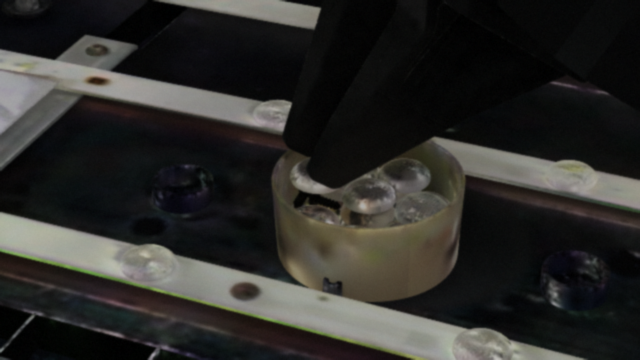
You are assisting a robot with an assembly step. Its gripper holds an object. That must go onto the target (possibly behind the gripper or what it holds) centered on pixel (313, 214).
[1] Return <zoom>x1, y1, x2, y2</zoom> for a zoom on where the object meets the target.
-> <zoom>270, 160, 390, 280</zoom>
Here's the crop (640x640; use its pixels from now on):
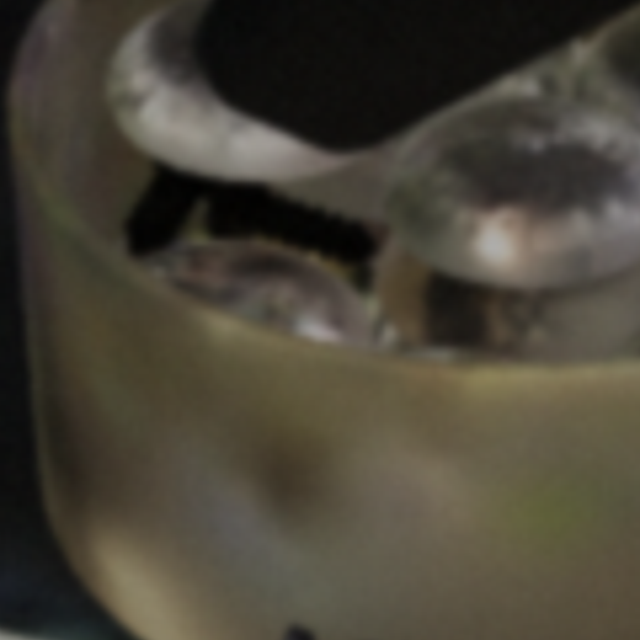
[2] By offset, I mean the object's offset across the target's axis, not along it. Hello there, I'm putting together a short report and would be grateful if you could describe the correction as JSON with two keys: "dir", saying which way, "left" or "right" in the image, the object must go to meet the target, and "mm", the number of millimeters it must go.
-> {"dir": "left", "mm": 1.2}
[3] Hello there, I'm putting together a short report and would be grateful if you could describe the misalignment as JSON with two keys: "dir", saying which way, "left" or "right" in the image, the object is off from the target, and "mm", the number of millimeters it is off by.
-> {"dir": "right", "mm": 1.2}
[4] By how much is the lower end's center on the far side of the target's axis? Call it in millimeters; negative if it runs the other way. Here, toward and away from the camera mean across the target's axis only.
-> 1.8
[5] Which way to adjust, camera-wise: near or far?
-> Near.
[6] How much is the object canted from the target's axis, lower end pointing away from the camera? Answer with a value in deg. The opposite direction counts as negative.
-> 1
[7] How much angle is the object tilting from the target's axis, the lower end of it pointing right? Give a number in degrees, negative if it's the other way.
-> 0
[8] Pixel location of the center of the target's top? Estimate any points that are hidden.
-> [231, 288]
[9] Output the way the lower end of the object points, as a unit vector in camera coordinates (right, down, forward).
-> [0.00, 0.84, 0.54]
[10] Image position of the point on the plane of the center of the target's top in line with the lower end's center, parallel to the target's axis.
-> [254, 271]
